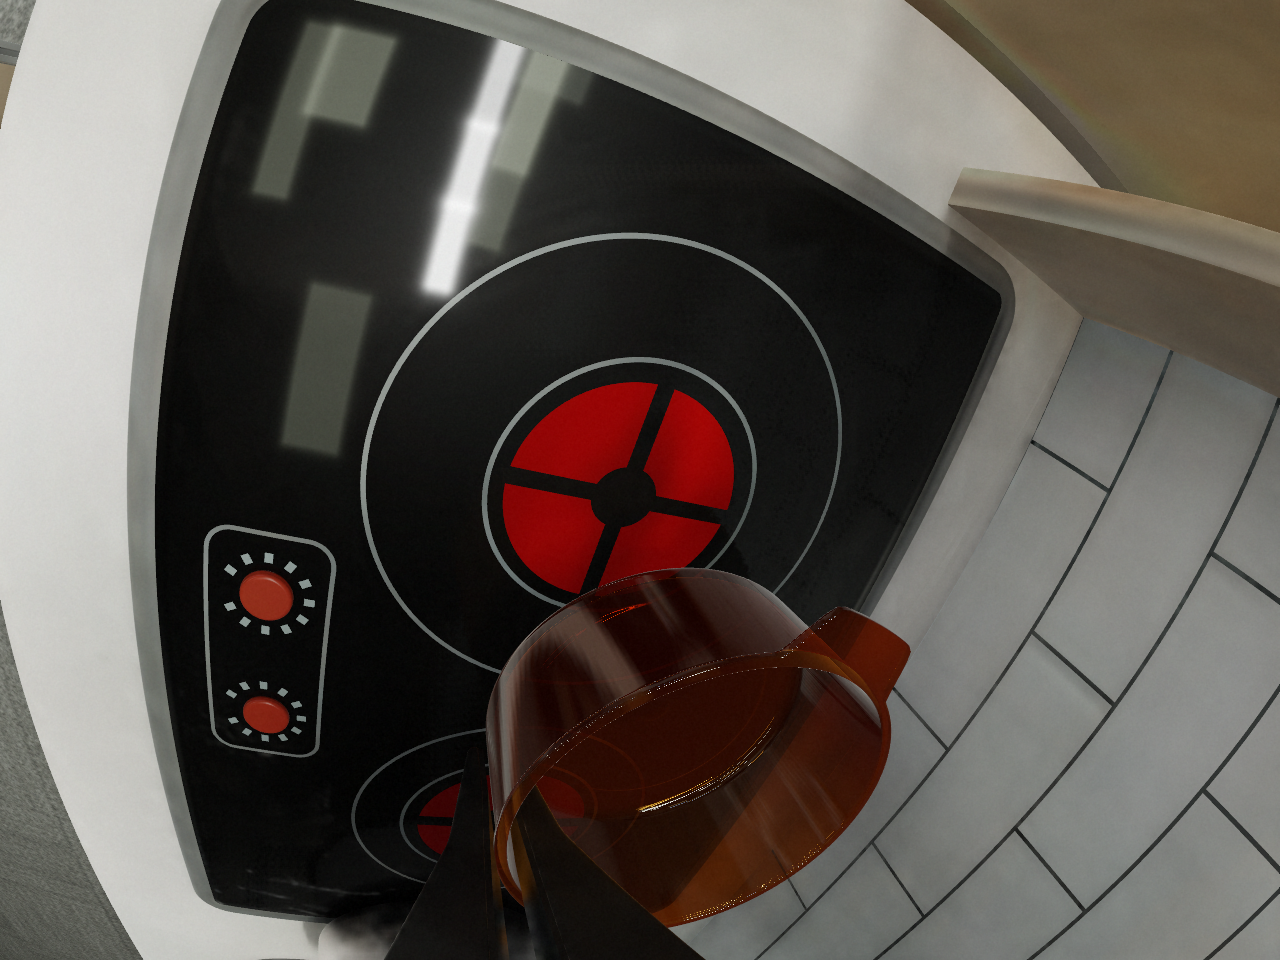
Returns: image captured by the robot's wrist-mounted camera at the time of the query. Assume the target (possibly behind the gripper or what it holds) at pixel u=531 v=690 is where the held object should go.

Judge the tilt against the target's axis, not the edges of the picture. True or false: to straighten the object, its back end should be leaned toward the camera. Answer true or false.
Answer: false
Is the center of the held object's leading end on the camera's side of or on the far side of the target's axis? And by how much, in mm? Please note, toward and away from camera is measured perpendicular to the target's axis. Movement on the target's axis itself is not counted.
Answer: 6 mm to the far side
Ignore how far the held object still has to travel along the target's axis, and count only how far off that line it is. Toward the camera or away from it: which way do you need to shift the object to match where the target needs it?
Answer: Toward
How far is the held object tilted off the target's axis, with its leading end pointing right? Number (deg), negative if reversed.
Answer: 0
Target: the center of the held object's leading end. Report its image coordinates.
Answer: (651, 705)
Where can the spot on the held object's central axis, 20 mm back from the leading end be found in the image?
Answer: (679, 763)
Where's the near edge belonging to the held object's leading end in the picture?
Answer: (614, 576)
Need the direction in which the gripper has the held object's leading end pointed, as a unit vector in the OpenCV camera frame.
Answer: [-0.29, -0.36, 0.89]
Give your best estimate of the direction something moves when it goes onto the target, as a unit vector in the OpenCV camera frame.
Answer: [-0.31, -0.43, 0.85]
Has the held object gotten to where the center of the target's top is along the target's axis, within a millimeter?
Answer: no
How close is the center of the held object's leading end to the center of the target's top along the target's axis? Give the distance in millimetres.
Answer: 12 mm
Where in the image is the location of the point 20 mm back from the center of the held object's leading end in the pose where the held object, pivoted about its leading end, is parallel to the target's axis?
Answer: (680, 767)
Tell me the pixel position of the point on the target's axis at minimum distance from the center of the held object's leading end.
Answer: (541, 726)
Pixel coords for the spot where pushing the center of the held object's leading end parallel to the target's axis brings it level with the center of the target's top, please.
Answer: (635, 672)
